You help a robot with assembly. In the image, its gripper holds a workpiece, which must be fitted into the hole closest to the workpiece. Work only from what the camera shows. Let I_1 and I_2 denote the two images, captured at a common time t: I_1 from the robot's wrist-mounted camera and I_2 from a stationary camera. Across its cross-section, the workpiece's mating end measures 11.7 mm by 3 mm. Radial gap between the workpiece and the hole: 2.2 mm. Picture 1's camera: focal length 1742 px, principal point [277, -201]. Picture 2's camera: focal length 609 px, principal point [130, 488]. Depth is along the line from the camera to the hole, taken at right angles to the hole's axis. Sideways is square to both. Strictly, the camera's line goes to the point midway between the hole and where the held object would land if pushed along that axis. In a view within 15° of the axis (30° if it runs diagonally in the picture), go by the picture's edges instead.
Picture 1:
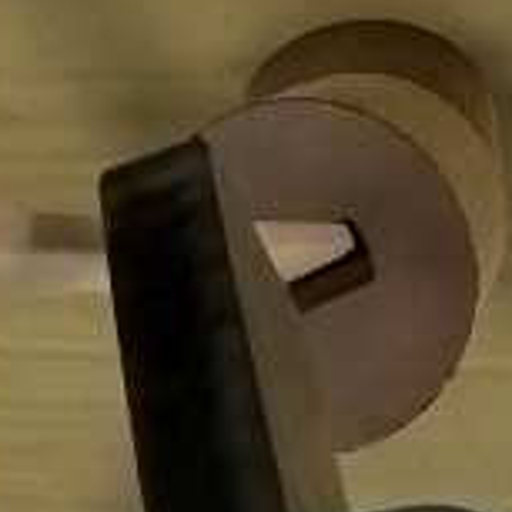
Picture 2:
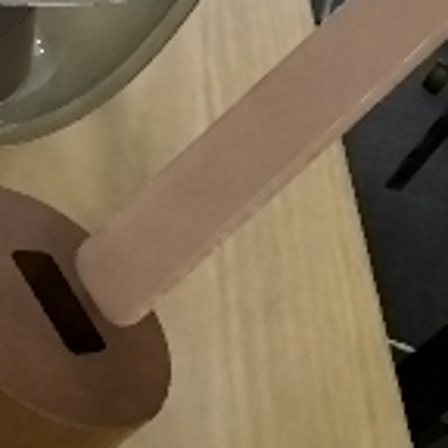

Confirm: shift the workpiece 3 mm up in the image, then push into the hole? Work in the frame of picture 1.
No. That move goes the wrong way. Tilt the workpiece's rear end 3° right and 9° down in the image, pivoting on its leading end. Shift the workpiece 3 mm down in the image. Then push it straight in.

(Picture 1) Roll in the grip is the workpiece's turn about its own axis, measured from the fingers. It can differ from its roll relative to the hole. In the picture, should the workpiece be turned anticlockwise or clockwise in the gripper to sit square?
clockwise

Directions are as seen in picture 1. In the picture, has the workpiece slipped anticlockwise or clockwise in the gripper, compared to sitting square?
anticlockwise
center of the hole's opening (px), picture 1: [300, 275]
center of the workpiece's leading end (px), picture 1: [307, 257]
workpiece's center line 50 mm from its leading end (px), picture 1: [167, 255]
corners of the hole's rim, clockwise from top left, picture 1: [221, 273], [352, 214], [380, 278], [248, 336]
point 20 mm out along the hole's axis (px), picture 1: [263, 310]
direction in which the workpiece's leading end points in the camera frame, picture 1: [0.24, 0.25, 0.94]
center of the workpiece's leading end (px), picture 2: [94, 297]
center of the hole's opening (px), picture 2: [59, 301]
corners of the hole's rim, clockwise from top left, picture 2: [7, 249], [48, 251], [109, 350], [71, 356]
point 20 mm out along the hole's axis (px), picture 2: [159, 181]
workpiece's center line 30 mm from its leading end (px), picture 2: [298, 110]
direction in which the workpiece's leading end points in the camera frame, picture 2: [-0.71, 0.47, 0.52]
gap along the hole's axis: 4 mm
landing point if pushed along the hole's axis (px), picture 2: [78, 315]
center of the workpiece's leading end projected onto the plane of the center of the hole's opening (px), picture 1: [313, 252]
